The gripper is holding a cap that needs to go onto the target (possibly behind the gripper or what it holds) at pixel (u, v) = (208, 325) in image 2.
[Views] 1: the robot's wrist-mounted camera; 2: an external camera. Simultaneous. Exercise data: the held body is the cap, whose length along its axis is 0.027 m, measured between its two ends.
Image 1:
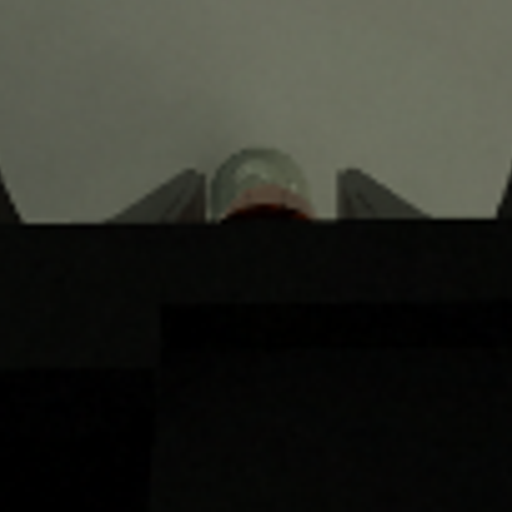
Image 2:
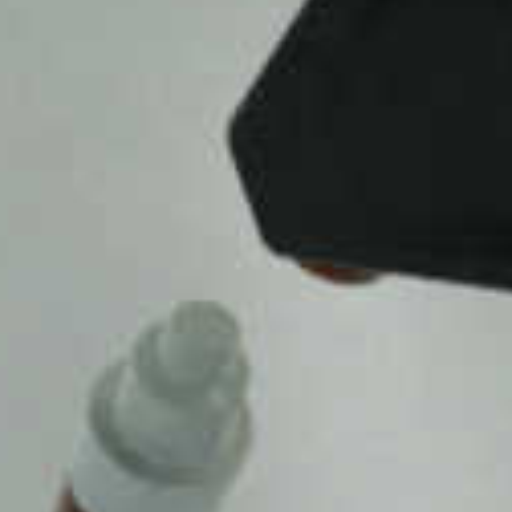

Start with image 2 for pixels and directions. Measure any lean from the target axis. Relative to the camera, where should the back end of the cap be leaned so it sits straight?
Away from the camera
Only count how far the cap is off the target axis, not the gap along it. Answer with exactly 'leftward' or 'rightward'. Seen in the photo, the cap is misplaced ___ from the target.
rightward
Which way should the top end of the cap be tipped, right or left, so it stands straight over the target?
It should be tipped left.
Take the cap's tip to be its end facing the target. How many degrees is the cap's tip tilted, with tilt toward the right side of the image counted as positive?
-14°
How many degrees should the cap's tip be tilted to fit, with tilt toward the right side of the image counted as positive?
14°
